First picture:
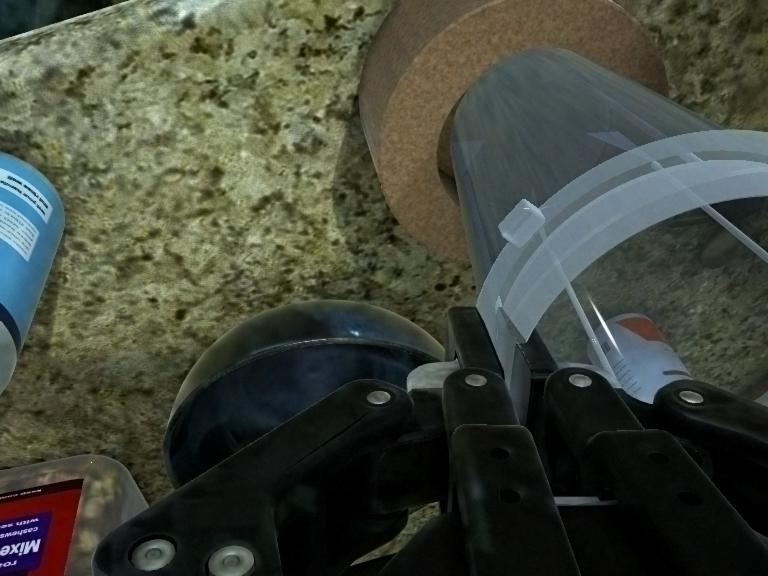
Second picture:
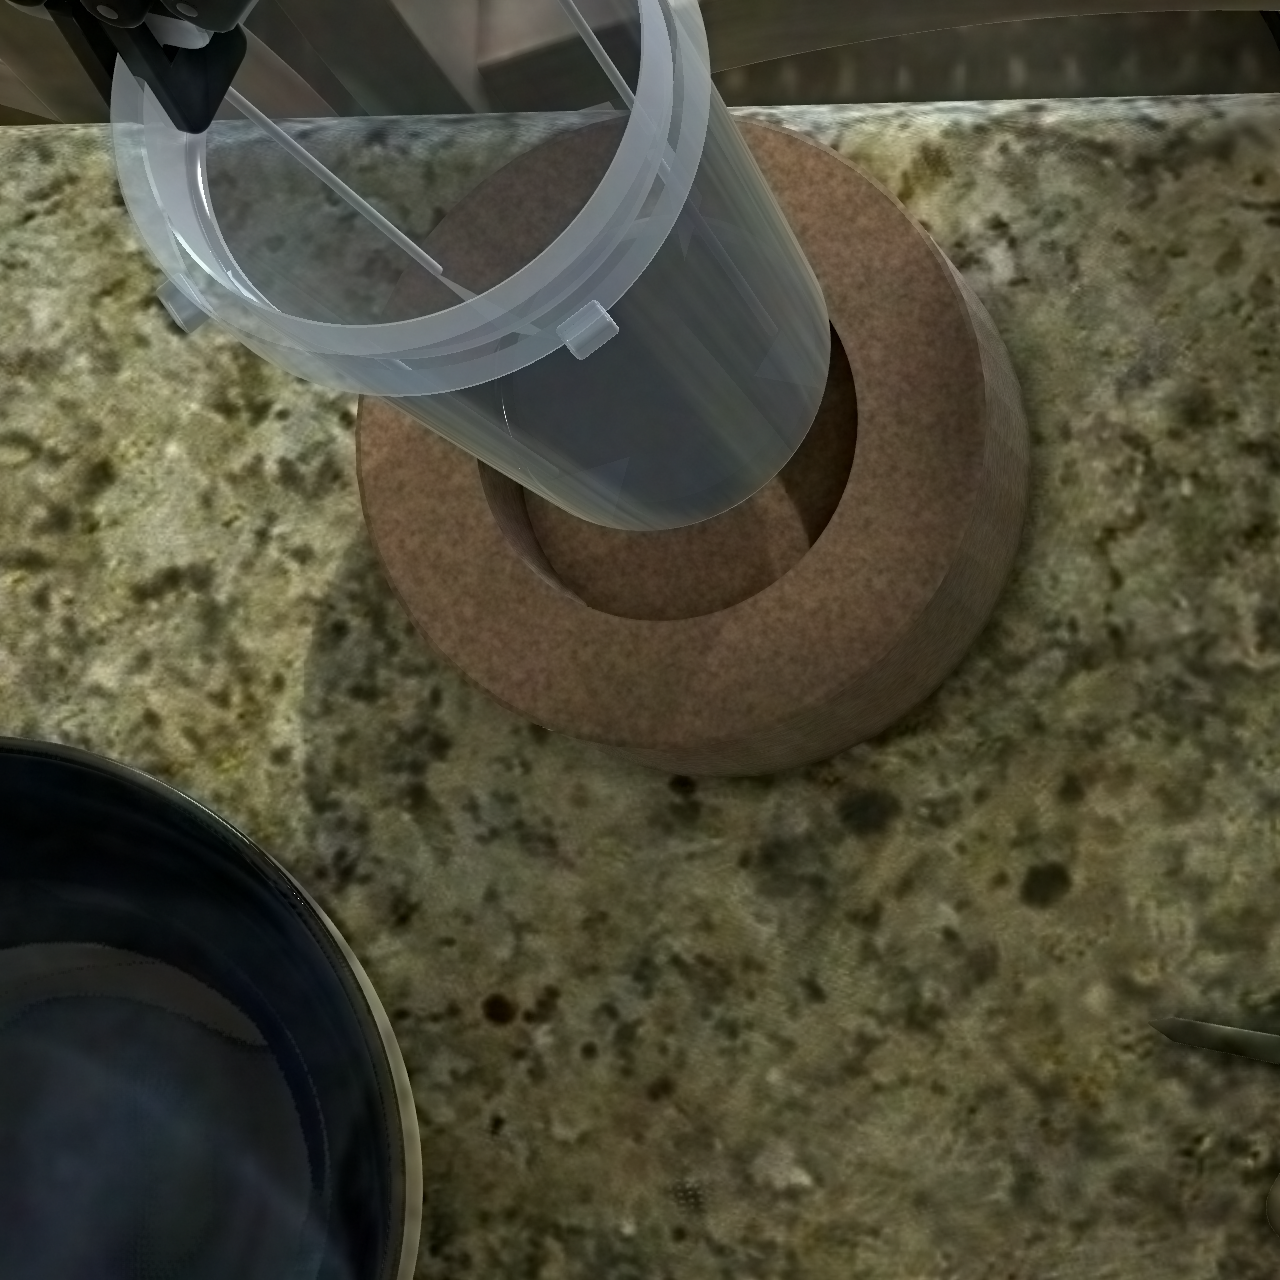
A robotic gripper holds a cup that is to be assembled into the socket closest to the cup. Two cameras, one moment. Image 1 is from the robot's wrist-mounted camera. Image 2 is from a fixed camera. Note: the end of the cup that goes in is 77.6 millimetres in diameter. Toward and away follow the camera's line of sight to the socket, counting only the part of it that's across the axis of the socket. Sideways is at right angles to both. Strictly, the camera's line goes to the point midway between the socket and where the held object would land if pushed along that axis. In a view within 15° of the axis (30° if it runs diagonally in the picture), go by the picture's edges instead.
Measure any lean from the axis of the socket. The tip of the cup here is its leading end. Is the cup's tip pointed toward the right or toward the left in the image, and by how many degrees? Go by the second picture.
Toward the right, 4°
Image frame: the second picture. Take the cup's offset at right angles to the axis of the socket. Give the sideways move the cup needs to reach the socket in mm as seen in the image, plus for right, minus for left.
-2 mm
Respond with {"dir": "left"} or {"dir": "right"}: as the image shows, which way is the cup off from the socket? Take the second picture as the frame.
{"dir": "right"}
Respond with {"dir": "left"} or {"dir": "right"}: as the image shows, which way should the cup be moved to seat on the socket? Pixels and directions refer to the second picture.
{"dir": "left"}
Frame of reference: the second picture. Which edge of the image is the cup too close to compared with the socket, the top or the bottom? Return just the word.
top
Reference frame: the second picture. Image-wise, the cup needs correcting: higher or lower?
Lower
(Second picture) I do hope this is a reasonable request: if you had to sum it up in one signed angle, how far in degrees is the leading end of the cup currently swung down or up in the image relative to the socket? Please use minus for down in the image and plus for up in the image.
-7°
